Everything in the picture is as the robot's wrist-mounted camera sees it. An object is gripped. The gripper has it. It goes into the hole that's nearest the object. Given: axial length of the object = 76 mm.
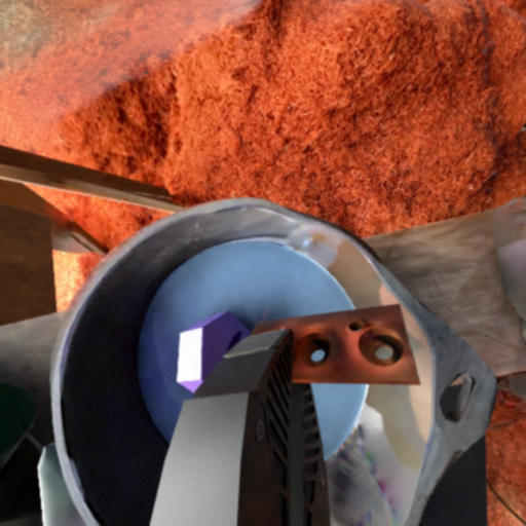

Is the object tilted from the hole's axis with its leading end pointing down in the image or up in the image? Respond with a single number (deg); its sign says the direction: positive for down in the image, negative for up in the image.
-4.8
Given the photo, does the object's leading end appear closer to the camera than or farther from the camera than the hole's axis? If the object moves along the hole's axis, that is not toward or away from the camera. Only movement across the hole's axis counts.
closer
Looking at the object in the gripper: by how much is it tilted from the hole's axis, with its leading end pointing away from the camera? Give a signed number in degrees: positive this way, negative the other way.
-3.2
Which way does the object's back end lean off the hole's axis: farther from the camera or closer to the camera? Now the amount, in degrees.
farther, 3.2°
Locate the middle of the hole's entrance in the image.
[230, 352]
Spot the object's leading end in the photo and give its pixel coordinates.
[250, 345]
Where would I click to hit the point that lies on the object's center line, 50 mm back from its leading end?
[342, 340]
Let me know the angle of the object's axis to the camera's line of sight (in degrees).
55.7°
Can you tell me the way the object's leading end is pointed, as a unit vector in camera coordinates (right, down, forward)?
[-0.85, 0.23, 0.47]
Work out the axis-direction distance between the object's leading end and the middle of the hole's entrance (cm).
3.1 cm
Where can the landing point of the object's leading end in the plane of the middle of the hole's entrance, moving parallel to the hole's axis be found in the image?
[210, 352]
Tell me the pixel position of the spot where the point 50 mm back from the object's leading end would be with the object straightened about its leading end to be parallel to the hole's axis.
[338, 330]
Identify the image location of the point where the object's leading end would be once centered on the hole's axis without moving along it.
[268, 345]
